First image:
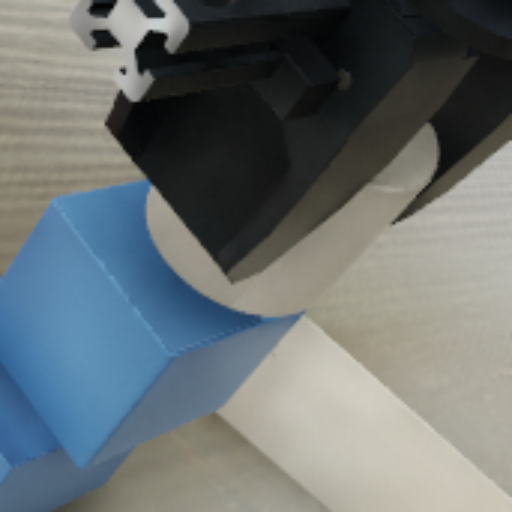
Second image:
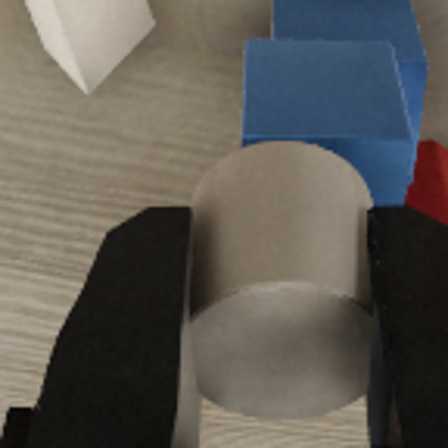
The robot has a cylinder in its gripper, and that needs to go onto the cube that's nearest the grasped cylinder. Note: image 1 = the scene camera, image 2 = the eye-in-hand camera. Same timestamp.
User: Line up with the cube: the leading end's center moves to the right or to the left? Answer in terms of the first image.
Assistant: left
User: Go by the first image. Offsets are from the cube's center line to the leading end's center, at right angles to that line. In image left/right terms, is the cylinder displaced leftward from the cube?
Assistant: No
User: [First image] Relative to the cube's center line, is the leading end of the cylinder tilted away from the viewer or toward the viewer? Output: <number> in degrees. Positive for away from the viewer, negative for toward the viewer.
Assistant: 0
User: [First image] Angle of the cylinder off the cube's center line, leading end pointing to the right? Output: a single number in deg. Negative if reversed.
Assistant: -1
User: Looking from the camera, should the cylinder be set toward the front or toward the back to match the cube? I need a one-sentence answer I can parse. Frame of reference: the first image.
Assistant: It should be set toward the front.
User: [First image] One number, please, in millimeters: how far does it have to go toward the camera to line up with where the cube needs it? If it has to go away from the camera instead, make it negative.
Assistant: +5.4 mm
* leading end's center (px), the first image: (242, 239)
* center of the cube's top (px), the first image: (192, 252)
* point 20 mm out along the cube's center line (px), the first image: (258, 165)
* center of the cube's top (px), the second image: (322, 208)
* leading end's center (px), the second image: (281, 211)
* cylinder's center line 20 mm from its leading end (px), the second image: (283, 302)
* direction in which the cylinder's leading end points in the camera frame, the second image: [0.00, -0.55, 0.84]
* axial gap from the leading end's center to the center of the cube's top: 2.6 mm
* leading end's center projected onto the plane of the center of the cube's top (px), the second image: (281, 201)
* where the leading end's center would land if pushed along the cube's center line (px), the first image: (234, 249)
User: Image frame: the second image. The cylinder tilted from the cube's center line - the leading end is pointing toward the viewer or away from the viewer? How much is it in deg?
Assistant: 1 deg away
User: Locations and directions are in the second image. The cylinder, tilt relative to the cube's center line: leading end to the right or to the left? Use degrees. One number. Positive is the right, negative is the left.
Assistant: 0
